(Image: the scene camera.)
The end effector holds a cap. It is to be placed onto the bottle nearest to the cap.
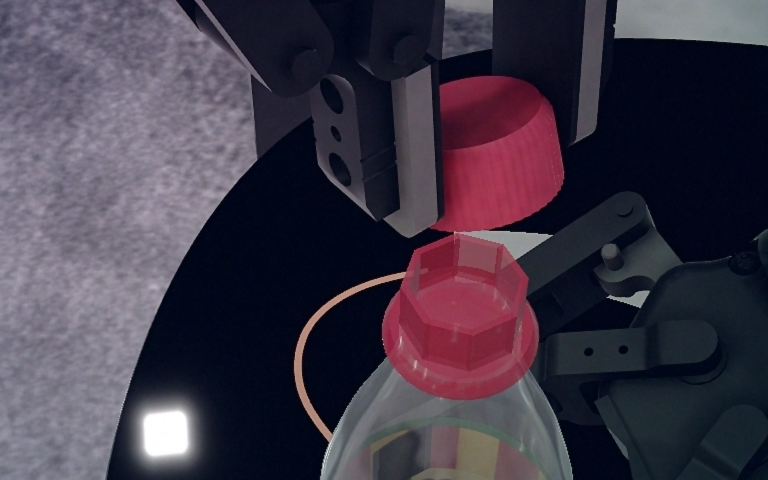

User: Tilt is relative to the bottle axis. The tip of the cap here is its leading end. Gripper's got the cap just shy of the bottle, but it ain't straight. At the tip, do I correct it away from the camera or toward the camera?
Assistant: Away
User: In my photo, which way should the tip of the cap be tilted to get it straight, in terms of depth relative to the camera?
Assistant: Away from the camera
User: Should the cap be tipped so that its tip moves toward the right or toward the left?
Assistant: Its tip should move toward the left.
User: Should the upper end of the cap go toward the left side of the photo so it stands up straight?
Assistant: No
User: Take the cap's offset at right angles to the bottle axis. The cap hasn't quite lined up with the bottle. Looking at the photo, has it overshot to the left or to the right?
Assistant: It has overshot to the right.
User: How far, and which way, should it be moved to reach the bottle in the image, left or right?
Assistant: 1.6 mm left
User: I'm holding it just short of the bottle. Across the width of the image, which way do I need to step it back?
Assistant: To the left.
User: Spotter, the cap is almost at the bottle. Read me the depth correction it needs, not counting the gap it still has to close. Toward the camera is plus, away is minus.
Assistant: +6.1 mm
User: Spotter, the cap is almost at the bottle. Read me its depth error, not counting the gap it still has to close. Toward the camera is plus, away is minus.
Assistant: -6.1 mm
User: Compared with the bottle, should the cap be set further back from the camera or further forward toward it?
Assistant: Further forward
